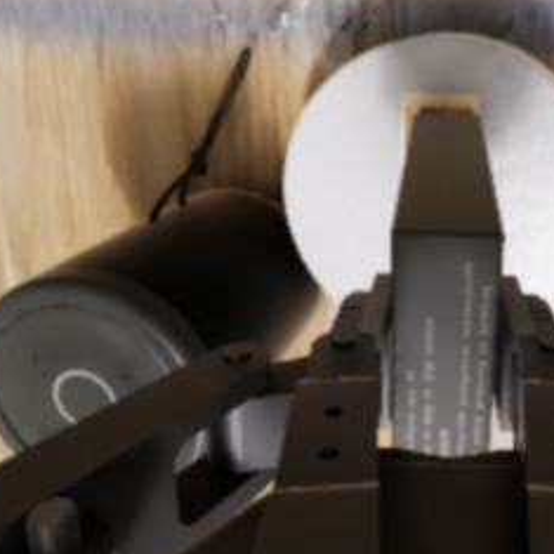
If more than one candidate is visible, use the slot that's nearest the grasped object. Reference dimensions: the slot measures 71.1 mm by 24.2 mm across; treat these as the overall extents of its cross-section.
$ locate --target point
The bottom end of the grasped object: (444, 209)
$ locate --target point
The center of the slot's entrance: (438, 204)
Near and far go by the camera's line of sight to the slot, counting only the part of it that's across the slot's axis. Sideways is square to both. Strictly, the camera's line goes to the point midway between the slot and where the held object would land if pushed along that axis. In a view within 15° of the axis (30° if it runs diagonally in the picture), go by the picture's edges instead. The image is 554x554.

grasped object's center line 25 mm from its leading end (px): (444, 240)
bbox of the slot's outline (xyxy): [405, 105, 474, 296]
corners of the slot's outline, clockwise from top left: (405, 105), (474, 108), (469, 296), (406, 291)
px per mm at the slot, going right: 2.7
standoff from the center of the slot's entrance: 5.3 mm
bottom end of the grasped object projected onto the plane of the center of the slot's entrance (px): (446, 204)
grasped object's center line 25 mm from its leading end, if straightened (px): (431, 233)
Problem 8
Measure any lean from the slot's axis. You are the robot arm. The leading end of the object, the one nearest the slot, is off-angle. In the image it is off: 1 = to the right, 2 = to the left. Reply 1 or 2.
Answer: 2
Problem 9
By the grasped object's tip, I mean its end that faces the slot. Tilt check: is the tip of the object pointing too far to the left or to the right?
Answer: left
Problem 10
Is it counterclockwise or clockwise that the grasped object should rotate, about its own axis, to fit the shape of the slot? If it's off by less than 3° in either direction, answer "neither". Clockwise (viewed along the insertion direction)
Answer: neither
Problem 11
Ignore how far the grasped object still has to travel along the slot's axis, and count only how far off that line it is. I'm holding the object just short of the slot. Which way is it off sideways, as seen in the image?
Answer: Right.
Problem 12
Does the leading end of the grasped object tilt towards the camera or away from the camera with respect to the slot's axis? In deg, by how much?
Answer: 0°
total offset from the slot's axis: 3.0 mm
